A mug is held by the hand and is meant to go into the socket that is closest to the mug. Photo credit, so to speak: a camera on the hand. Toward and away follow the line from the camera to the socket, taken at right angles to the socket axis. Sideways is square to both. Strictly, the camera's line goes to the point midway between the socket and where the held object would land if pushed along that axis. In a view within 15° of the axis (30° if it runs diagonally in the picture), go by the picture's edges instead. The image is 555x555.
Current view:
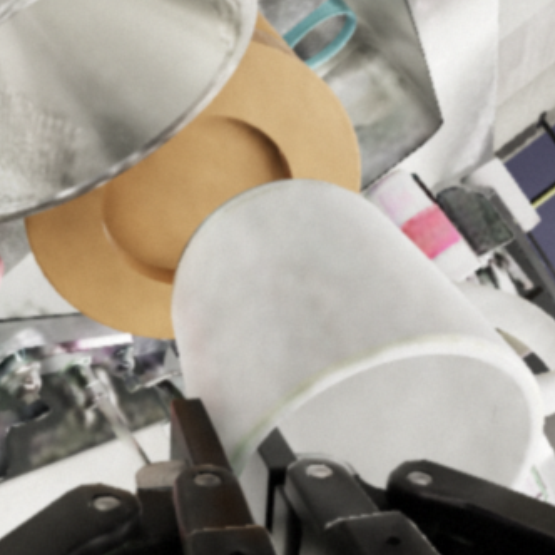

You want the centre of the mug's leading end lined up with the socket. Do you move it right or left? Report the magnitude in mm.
15.1 mm left
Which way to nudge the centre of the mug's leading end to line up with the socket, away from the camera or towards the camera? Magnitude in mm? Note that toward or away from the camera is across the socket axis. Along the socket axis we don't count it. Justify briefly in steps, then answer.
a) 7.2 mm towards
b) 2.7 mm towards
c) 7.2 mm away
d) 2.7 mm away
Leading end at (284,282), socket at (200,205)
Gap along the axis ≈ 72.7 mm
Pushed straight in, it lands at (226,175)
Its miss has a component of 15.2 px towards the camera
Scale that way ≈ 2.12 px/mm
Offset = 15.2 / 2.12 = 7.2 mm
Answer: c
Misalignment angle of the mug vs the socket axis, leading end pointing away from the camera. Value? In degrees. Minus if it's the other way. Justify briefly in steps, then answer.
Leading end at (284,282)
50 mm back along its center line: (334,380)
If it were straight, that would be at (339,392)
The difference has a component of 12.9 px towards the camera
At about 2.42 px/mm, that's 12.9 / 2.42 = 5.3 mm
Its tail end leans asin(5.3 / 50) = 6° that way, so its leading end points away from the camera
Answer: 6
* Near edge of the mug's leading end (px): (241,189)
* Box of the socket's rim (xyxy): [102, 115, 293, 285]
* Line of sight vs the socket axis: 33°
